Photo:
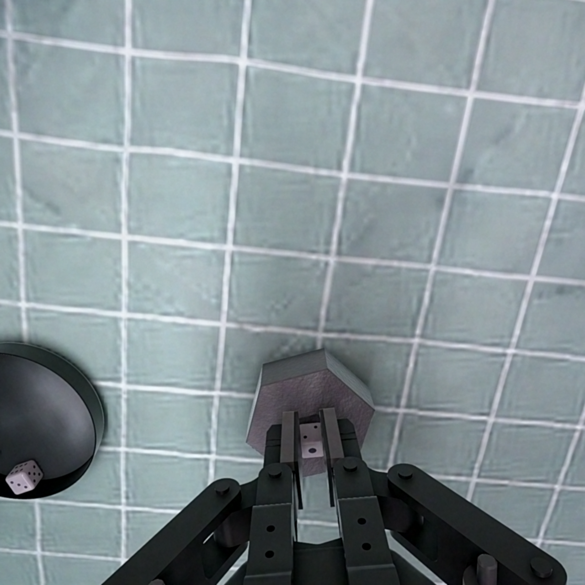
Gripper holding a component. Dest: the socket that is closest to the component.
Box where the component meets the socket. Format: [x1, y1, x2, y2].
[270, 370, 370, 470]
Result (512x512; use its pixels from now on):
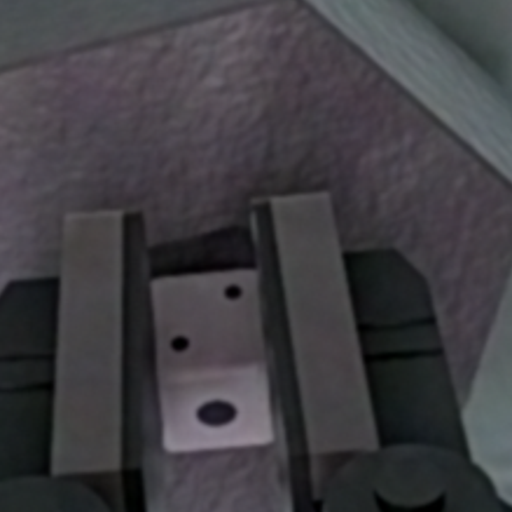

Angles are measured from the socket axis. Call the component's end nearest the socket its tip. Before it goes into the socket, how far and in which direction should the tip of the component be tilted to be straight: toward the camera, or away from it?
15.3° away from the camera

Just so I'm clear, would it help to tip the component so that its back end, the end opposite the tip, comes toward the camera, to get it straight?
Yes

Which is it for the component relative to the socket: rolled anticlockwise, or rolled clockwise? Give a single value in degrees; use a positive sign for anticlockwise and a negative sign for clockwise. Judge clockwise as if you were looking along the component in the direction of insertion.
-9.6

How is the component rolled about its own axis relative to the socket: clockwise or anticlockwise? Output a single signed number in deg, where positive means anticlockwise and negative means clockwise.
-9.6

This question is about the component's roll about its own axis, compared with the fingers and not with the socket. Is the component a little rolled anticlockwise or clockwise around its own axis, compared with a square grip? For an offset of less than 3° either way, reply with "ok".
ok
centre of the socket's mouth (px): [203, 293]
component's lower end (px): [207, 308]
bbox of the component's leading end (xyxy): [139, 260, 274, 355]
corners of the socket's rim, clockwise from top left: [120, 253], [250, 220], [285, 332], [156, 363]
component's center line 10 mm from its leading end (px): [215, 399]
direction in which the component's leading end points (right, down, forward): [-0.04, -0.56, 0.83]
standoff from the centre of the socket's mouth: 2.1 mm
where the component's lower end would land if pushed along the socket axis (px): [206, 294]
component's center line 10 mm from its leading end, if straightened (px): [212, 376]
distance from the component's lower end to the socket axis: 0.4 mm
